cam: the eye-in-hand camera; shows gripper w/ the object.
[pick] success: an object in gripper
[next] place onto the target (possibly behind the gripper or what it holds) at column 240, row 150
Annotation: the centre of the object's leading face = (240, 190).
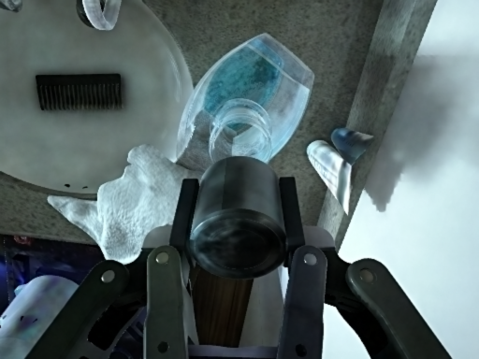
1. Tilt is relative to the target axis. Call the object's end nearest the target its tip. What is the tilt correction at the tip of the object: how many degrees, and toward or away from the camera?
8° away from the camera
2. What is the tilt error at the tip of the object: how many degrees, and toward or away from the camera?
8° toward the camera
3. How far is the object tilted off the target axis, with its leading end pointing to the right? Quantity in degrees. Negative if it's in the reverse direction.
1
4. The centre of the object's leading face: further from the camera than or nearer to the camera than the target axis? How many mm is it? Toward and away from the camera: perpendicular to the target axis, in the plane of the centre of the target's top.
17.1 mm further
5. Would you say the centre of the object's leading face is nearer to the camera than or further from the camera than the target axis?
further
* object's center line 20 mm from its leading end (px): (239, 214)
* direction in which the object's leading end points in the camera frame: [0.02, -0.56, 0.83]
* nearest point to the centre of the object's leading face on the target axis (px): (240, 160)
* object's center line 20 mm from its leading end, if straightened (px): (240, 210)
